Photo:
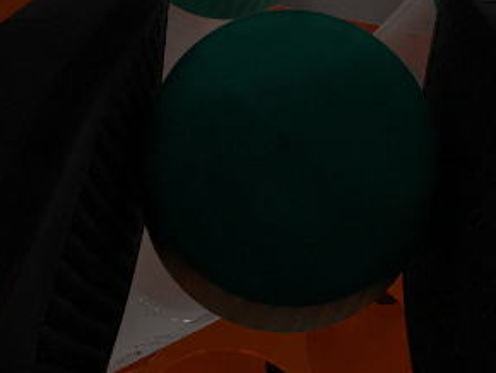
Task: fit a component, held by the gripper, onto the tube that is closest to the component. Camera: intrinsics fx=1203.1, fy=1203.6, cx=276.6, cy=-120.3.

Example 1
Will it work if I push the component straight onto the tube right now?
Not yet. Tilt the component's tail end 11° to the right, pivoting on its leading end. Move the component 2.5 mm to the left. Then guide it straight on.
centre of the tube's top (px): (190, 230)
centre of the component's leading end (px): (284, 181)
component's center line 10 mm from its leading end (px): (291, 152)
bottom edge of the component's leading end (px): (284, 334)
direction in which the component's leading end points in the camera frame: [-0.04, 0.42, 0.91]

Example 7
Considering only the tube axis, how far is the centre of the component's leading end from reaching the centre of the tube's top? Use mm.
Can't tell exactly from nearly end-on: probably 19 to 32 mm. A look from the side would settle it.
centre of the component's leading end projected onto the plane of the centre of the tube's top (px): (216, 235)
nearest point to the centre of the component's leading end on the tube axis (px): (251, 174)
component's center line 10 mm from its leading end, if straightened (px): (319, 152)
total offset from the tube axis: 2.5 mm
